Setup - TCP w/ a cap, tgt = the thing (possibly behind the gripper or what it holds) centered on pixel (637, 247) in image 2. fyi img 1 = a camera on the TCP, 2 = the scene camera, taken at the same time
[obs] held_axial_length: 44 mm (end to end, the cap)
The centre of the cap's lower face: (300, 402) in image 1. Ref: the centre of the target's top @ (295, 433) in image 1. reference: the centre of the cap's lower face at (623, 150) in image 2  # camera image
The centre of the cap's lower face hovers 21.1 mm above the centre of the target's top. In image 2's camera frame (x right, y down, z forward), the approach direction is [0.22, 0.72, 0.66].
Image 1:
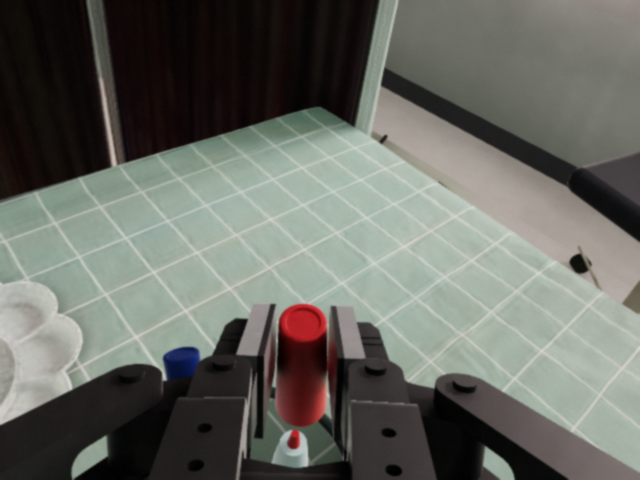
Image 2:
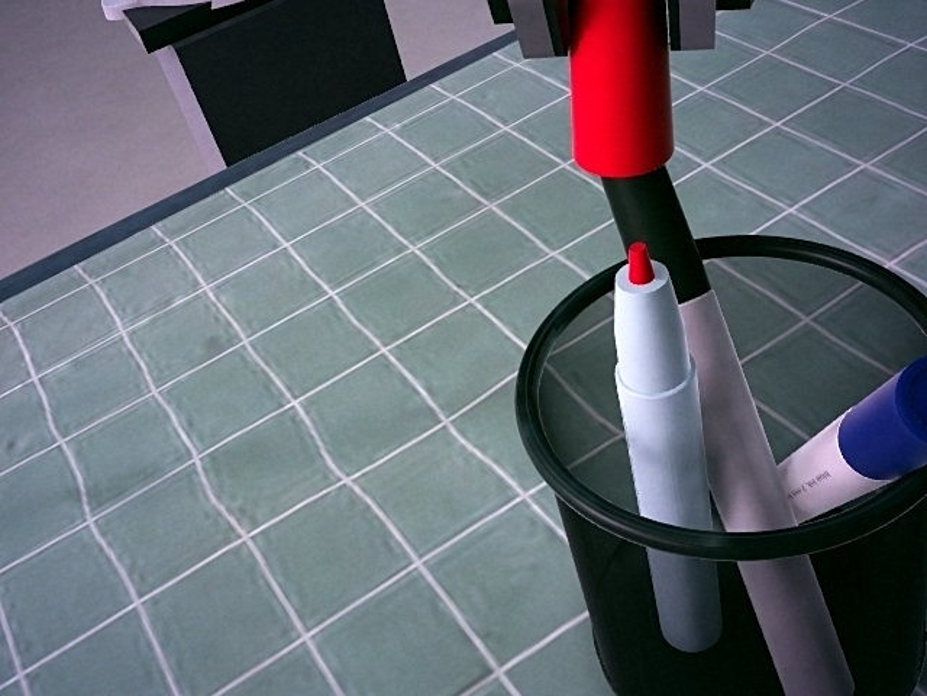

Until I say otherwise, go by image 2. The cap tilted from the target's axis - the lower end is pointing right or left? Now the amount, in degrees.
5° left

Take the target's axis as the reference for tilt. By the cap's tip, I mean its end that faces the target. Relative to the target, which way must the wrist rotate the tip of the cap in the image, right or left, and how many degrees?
Right, 5 degrees

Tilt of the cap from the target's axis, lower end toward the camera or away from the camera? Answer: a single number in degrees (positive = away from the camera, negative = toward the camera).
-1

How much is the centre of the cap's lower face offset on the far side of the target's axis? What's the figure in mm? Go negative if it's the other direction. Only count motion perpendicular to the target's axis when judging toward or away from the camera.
0.0

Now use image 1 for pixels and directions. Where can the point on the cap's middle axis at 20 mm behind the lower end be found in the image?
(301, 369)

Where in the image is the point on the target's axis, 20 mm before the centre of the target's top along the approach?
(300, 404)

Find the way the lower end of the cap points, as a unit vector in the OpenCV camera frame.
[-0.04, 0.72, 0.69]

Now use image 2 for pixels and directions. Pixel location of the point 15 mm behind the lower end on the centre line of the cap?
(619, 69)

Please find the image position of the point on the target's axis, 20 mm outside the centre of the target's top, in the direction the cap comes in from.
(624, 155)

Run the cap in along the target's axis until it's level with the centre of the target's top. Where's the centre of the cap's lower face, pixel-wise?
(637, 247)

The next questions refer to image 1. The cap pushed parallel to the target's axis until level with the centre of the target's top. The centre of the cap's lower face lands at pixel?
(295, 433)
